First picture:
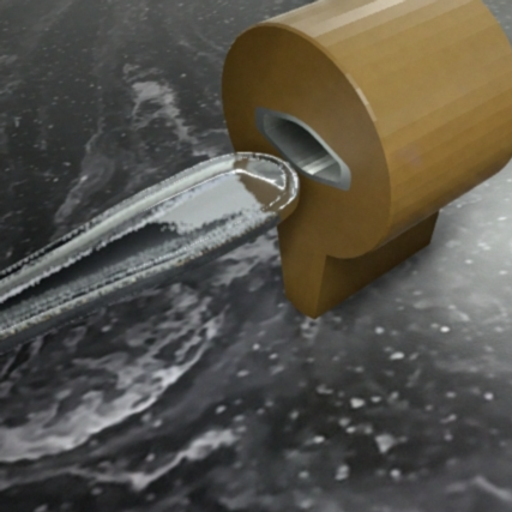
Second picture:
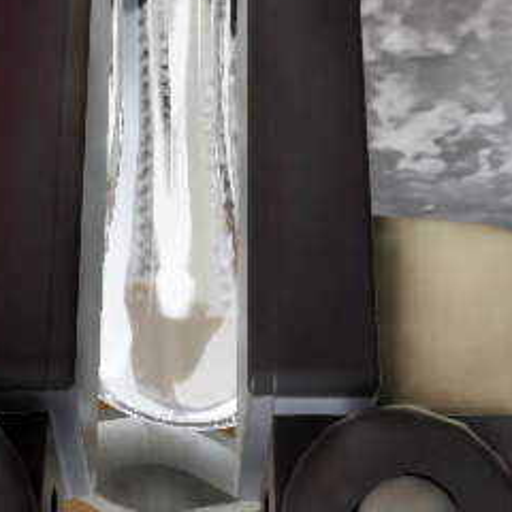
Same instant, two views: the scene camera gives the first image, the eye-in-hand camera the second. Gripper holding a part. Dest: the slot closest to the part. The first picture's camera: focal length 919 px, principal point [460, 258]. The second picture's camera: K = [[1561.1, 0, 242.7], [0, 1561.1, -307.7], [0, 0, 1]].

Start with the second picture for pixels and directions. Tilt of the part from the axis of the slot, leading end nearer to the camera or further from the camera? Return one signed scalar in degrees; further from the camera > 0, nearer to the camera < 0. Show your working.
If it were straight, the part would be seen about 20° from end-on
It's seen about 21° from end-on
Its back end leans 21 - 20 = 1° further from the camera, so its leading end points nearer to the camera
Answer: -1
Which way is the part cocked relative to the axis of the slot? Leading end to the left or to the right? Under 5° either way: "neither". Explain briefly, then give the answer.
Leading end at [174, 411]
50 mm back along its center line: [169, 186]
If it were straight, that would be at [152, 190]
The difference has a component of 17.1 px to the right
At about 11.71 px/mm, that's 17.1 / 11.71 = 1.5 mm
Its back end leans asin(1.5 / 50) = 2° that way, so its leading end points to the left
Answer: neither
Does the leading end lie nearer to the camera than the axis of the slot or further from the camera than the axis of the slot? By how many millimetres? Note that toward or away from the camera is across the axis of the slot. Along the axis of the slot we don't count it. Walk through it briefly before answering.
The second picture: leading end at [174, 411], slot at [149, 464]
The first picture: leading end at [288, 168], slot at [301, 147]
Let g be the gap along the axis, d the offset away from the second picture's camera, and s the offset to the right in the second picture
s ≈ 3.3 mm
In the second picture it looks 4.5 mm out along the axis: 0.32 g + 0.95 d - 0.03 s = 4.5
In the first picture it looks 3.9 mm out along the axis: 0.83 g + 0.25 d + 0.49 s = 3.9
Solving: g = 1.4 mm, d = 4.4 mm
Answer: 4.4 mm further
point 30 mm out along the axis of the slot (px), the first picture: [164, 215]
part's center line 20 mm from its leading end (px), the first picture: [200, 212]
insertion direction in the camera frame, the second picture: [0.01, 0.71, 0.71]
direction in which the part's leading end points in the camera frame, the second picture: [-0.02, 0.71, 0.70]
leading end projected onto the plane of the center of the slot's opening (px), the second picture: [175, 416]
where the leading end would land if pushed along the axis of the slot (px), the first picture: [294, 165]
